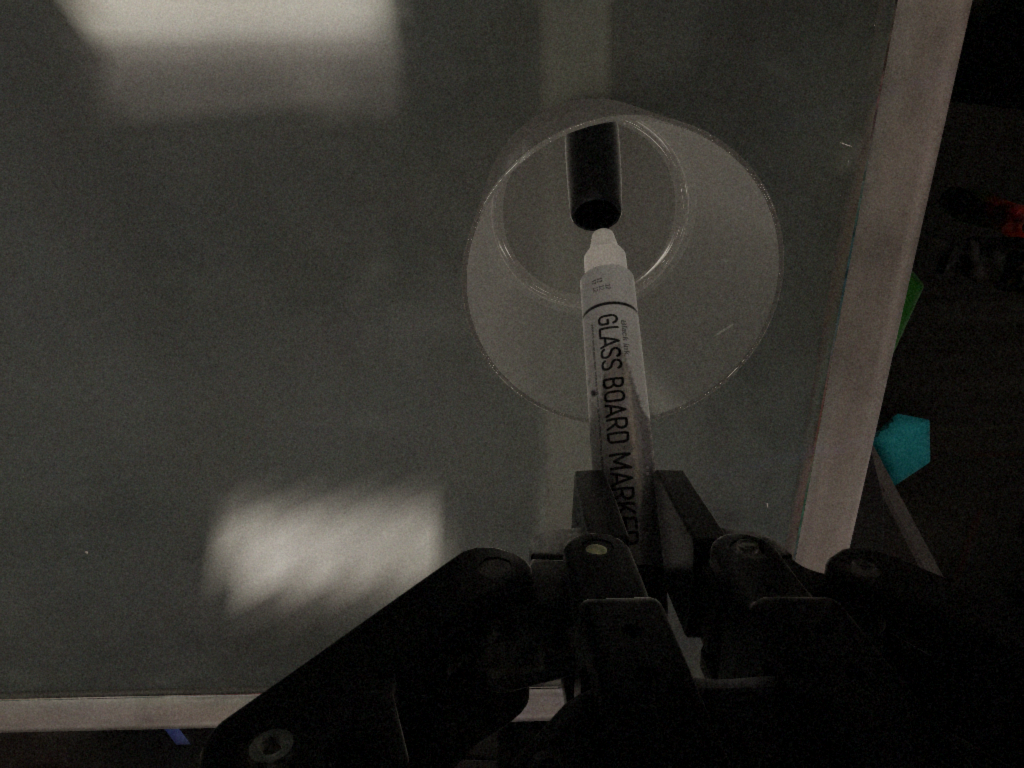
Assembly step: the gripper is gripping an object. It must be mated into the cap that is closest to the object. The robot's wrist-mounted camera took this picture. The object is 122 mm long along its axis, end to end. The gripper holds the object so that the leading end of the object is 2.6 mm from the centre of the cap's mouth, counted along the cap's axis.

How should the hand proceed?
It's lined up and straight, so slide it straight in.
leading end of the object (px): x=601, y=219
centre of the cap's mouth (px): x=596, y=214
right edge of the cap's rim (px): x=618, y=212
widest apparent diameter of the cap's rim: 43 px
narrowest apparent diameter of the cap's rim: 29 px
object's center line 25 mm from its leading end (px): x=607, y=283
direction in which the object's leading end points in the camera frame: [0.00, -0.87, 0.50]
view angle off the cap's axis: 48 degrees
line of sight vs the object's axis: 47 degrees
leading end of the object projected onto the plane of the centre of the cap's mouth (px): x=600, y=212
